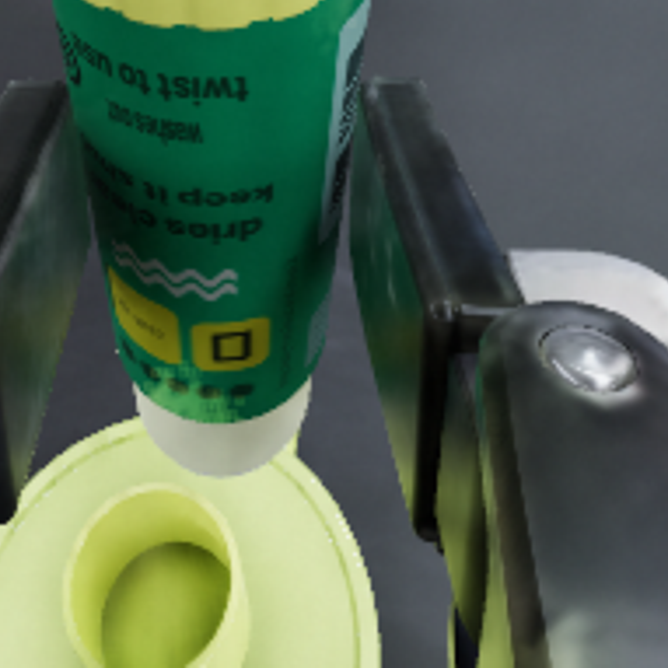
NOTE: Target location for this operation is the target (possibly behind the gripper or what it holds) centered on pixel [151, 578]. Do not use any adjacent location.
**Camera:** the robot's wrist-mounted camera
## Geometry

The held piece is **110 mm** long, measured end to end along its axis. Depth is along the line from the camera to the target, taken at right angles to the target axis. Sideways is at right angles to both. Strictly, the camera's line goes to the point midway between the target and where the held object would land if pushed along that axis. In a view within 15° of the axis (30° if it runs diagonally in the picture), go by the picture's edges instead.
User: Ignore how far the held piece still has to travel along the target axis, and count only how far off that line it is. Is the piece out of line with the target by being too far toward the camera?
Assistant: No

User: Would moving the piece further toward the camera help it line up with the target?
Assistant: Yes

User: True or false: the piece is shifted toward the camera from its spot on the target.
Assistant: False

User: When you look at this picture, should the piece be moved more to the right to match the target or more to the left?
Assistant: left

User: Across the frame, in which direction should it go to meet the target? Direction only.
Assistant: left

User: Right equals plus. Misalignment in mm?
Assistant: 20.0 mm

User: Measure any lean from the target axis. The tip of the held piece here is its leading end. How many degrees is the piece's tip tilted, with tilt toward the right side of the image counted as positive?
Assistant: -4.4°

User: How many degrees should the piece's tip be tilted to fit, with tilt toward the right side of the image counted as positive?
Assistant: 4.4°
